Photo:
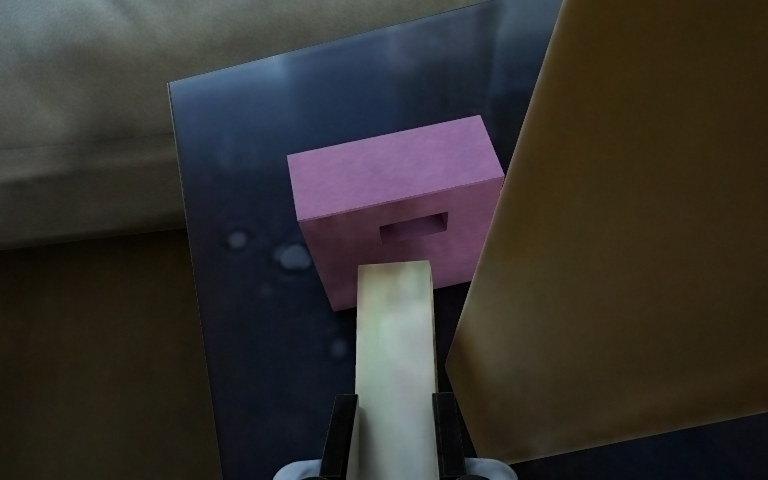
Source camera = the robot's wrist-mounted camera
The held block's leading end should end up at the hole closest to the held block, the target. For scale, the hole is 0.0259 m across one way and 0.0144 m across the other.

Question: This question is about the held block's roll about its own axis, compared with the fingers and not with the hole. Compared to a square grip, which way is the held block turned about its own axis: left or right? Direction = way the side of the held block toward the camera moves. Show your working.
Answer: Across its leading end, its midline runs from (361, 272) to (430, 267)
Square in the fingers, that would run from (360, 271) to (430, 269)
So it's rolled about 6° left
Final answer: left
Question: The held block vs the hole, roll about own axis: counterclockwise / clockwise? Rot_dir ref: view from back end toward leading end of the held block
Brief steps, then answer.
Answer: Across its leading end, its midline runs from (361, 272) to (430, 267)
Matched to the hole, that would run from (360, 271) to (430, 269)
So it's rolled about 5° counterclockwise
Final answer: counterclockwise
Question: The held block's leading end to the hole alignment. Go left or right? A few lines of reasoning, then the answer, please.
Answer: Leading end at (395, 270), hole at (414, 228)
Gap along the axis ≈ 15.1 mm
Pushed straight in, it lands at (386, 234)
Its miss has a component of 28.0 px left
Scale that way ≈ 2.67 px/mm
Offset = 28.0 / 2.67 = 10.5 mm
Final answer: right
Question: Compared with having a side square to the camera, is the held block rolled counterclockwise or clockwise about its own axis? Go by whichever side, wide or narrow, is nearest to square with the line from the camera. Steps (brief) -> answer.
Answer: Across its leading end, its midline runs from (361, 272) to (430, 267)
Square to the camera, that would run from (360, 270) to (430, 269)
So it's rolled about 7° counterclockwise
Final answer: counterclockwise
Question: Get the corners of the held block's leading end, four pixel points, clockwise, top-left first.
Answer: (357, 264), (429, 259), (432, 275), (364, 280)
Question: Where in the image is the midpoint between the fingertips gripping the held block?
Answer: (396, 421)
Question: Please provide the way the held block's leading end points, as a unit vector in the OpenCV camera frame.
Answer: [0.00, -0.88, 0.48]
